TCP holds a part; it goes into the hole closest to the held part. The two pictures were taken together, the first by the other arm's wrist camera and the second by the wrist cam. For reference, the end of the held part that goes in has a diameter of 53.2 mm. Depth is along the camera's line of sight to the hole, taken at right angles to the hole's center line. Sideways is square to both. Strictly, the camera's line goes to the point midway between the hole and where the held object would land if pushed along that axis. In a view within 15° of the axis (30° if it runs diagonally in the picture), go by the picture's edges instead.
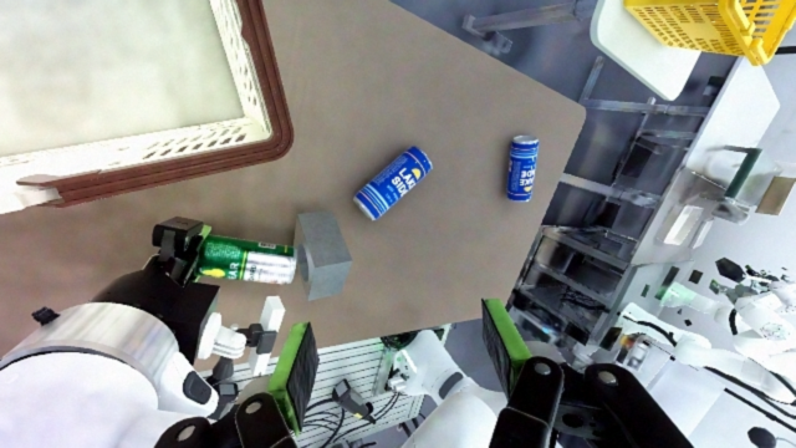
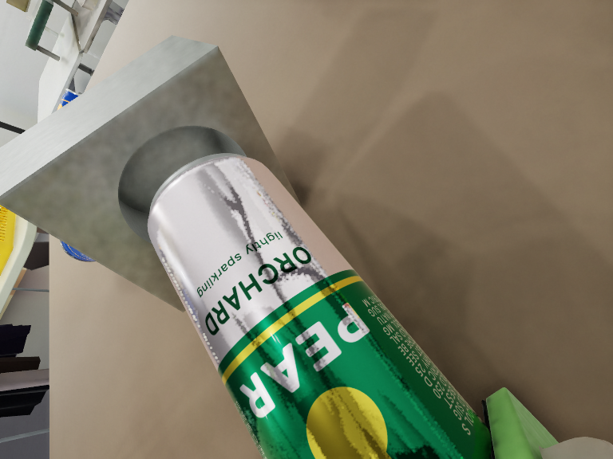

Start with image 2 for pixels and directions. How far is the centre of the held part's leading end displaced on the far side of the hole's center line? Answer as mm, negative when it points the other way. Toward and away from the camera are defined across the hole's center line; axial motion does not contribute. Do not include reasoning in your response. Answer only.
-0.4
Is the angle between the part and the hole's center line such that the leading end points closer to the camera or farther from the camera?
Closer
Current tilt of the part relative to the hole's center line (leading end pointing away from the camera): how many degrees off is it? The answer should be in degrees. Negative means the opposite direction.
-17
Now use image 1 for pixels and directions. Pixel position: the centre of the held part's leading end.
[293, 265]
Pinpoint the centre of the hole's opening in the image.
[303, 262]
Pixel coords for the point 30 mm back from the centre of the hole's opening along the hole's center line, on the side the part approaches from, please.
[281, 266]
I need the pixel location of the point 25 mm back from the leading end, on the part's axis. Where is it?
[275, 263]
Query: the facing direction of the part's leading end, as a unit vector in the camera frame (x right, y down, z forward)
[0.89, 0.18, 0.41]
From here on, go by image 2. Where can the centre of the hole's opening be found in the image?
[194, 192]
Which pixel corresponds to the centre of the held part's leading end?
[210, 200]
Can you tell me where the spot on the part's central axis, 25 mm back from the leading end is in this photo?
[241, 245]
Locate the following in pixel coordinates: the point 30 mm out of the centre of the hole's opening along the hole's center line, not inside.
[224, 225]
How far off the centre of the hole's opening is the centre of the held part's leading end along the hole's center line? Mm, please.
12.9 mm
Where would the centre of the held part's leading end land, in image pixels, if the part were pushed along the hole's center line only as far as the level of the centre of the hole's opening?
[198, 188]
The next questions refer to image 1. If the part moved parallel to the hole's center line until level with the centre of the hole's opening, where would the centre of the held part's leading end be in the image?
[303, 264]
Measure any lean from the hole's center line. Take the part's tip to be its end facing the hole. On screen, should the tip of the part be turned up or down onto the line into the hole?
up
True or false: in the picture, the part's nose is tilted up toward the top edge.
False
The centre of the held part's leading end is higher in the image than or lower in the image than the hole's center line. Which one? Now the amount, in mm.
1.9 mm lower
